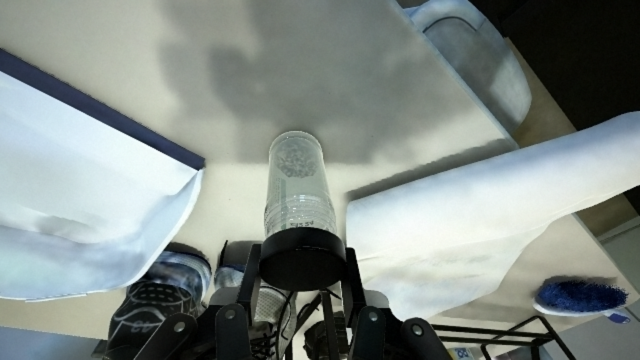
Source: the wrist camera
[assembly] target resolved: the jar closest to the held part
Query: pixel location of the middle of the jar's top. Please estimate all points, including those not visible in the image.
(301, 240)
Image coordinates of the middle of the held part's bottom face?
(303, 252)
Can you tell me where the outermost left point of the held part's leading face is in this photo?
(260, 253)
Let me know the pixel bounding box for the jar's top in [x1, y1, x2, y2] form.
[266, 216, 335, 261]
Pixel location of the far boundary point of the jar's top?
(303, 261)
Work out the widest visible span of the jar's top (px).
70 px
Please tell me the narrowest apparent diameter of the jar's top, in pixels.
44 px
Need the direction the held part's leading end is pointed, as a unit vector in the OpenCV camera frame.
[-0.05, -0.68, 0.73]
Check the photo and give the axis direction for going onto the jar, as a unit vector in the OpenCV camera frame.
[-0.11, -0.62, 0.78]
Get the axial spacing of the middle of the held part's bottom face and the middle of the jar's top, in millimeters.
9 mm
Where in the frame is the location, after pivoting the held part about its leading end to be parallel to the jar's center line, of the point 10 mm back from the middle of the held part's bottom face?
(304, 267)
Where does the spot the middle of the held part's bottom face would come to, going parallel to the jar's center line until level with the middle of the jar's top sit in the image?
(302, 240)
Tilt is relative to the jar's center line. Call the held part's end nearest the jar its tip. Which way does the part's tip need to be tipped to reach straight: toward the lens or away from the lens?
Away from the lens, by 4.1°.
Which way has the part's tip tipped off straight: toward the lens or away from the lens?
Toward the lens, by 4.1°.
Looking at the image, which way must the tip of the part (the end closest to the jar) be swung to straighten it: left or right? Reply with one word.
left
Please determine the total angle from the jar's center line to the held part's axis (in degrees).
5.3°
